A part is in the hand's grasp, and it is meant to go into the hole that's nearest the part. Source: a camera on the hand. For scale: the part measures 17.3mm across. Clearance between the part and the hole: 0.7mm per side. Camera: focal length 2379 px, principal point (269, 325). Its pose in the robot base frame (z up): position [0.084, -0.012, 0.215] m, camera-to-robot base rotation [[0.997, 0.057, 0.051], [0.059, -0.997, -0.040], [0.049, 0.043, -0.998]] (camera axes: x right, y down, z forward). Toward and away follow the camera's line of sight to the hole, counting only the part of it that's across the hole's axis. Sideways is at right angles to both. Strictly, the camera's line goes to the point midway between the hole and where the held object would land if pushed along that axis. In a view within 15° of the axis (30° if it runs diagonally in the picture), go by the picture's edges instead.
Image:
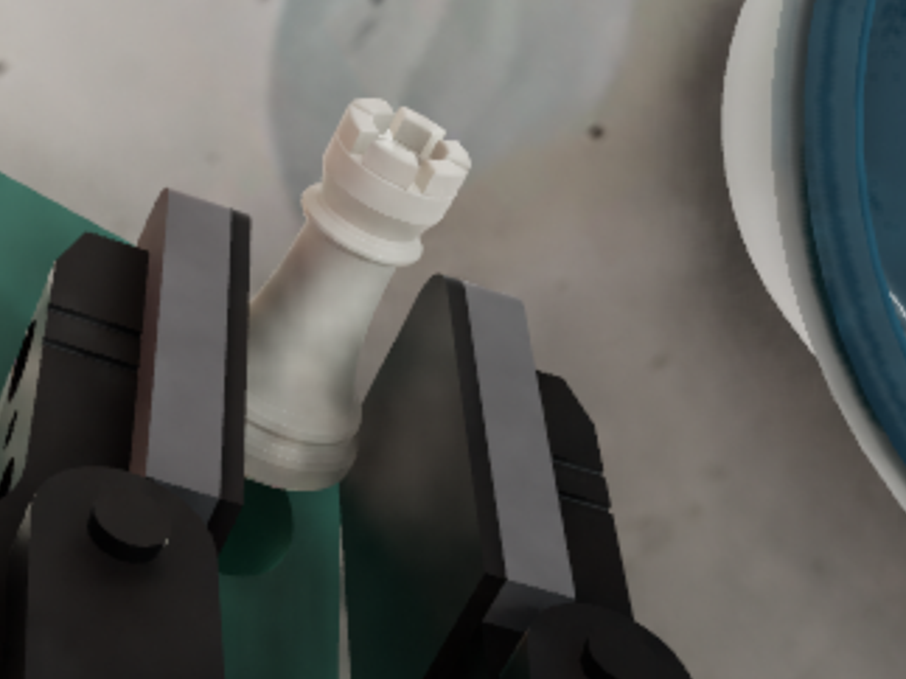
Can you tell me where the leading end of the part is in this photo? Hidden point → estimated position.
(250, 427)
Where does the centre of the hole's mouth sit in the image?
(203, 482)
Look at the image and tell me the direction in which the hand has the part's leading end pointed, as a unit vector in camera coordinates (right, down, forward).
[-0.43, 0.79, 0.44]
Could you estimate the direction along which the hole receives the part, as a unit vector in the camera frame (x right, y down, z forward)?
[-0.58, 0.59, 0.56]
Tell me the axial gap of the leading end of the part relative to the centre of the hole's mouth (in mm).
10
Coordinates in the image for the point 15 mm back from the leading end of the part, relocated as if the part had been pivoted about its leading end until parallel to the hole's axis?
(360, 318)
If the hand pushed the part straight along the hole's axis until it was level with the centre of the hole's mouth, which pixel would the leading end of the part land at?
(185, 493)
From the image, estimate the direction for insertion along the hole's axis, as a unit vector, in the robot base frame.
[-0.51, -0.65, -0.56]
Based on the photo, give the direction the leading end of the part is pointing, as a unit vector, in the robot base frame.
[-0.36, -0.83, -0.42]
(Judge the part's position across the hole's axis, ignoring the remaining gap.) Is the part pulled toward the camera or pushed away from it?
pulled
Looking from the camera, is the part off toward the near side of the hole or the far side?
Near side
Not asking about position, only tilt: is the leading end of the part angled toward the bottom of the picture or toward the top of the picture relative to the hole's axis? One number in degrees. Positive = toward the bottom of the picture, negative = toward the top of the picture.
14
